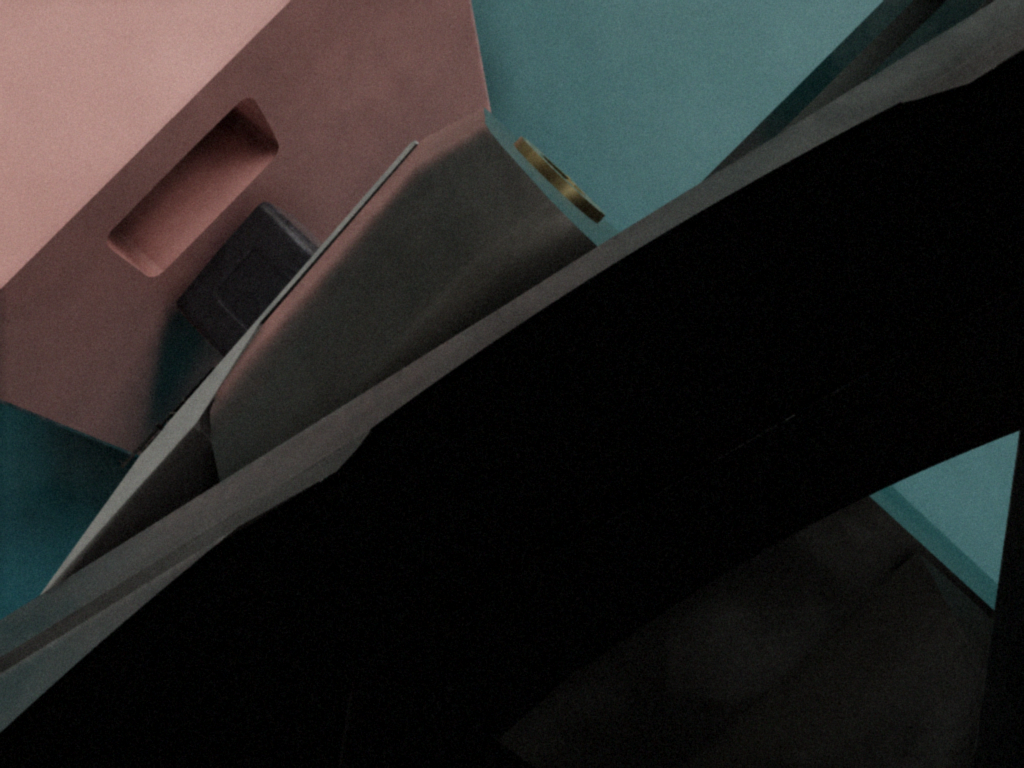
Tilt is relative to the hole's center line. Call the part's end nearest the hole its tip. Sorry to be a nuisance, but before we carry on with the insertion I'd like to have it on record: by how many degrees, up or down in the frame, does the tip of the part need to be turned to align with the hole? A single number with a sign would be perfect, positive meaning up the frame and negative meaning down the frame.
-3°
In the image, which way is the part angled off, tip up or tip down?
Tip up
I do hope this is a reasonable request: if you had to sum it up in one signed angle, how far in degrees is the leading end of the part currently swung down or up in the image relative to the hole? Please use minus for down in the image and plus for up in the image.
+3°
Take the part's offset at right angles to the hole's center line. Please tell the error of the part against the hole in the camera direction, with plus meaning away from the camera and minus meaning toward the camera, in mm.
+13.9 mm
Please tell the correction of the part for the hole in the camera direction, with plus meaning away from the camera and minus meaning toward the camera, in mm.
-13.9 mm
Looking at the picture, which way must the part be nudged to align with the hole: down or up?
Up
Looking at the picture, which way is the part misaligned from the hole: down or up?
Down
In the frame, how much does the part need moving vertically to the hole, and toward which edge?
3.1 mm, toward the top edge
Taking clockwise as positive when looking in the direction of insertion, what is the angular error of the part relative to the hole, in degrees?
-14°
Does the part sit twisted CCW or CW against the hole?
It sits twisted 14° CCW.
